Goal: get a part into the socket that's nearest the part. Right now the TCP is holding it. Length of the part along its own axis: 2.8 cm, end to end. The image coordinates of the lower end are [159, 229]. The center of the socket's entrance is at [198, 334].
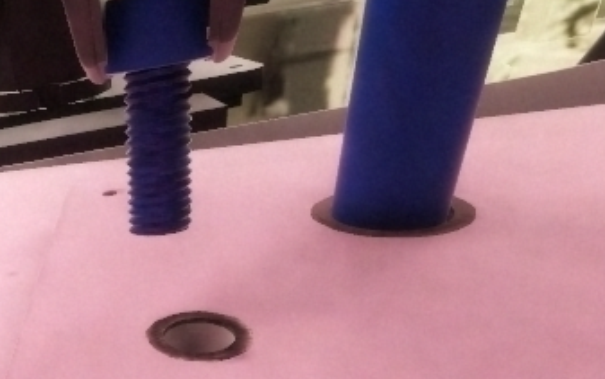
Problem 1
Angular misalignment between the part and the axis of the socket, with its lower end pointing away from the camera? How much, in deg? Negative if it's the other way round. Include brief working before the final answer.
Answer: If it were straight, the part would be seen about 68° from end-on
It's seen about 77° from end-on
Its rear end leans 77 - 68 = 9° away from the camera, so its lower end points towards the camera
So: -9

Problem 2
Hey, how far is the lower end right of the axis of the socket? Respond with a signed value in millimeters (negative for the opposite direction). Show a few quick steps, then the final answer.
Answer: Lower end at [159, 229], socket at [198, 334]
Gap along the axis ≈ 11.0 mm
Pushed straight in, it lands at [159, 300]
Its miss has a component of 39.9 px left
Scale that way ≈ 7.65 px/mm
Offset = 39.9 / 7.65 = 5.2 mm
So: -5.2

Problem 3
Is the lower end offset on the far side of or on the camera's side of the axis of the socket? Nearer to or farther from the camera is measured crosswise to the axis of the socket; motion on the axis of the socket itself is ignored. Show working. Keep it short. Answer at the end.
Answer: Lower end at [159, 229], socket at [198, 334]
Gap along the axis ≈ 11.0 mm
Pushed straight in, it lands at [159, 300]
Its miss has a component of 34.9 px away from the camera
Scale that way ≈ 3.57 px/mm
Offset = 34.9 / 3.57 = 9.8 mm
So: Far side

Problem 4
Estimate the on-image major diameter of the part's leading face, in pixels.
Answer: 63

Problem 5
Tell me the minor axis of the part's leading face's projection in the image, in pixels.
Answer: 14

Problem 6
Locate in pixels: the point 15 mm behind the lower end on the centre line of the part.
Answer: [157, 111]

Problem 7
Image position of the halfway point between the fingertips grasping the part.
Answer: [163, 60]

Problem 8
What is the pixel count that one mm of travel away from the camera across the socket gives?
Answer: 4.0

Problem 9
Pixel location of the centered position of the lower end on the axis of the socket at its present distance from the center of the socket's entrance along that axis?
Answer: [202, 257]
